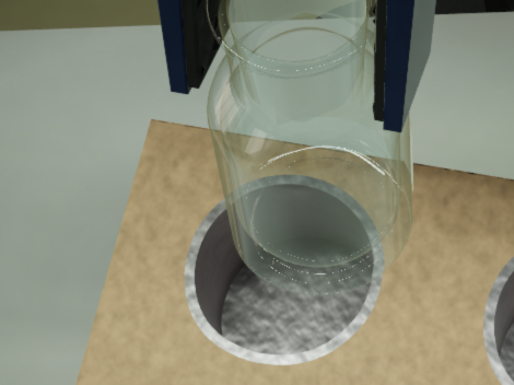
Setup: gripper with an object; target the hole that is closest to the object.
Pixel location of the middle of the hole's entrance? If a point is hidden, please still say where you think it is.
(282, 268)

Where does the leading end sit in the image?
(321, 218)

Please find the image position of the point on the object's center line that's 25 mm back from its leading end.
(315, 166)

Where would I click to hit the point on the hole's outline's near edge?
(313, 350)

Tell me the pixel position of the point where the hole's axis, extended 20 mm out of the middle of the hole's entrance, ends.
(270, 240)

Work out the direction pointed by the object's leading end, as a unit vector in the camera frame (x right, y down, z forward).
[0.06, 0.46, 0.88]

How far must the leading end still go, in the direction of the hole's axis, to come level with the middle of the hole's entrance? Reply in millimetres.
14 mm

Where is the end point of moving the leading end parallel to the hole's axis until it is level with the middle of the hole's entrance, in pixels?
(328, 238)

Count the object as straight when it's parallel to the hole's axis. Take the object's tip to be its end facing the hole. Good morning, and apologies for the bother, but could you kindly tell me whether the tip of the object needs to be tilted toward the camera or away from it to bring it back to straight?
Away

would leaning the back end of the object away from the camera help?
no

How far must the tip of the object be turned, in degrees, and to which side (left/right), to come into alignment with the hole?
6 degrees, right

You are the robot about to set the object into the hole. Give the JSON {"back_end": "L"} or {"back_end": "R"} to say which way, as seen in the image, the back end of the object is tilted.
{"back_end": "R"}

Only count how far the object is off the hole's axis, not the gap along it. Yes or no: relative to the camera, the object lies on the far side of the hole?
Yes
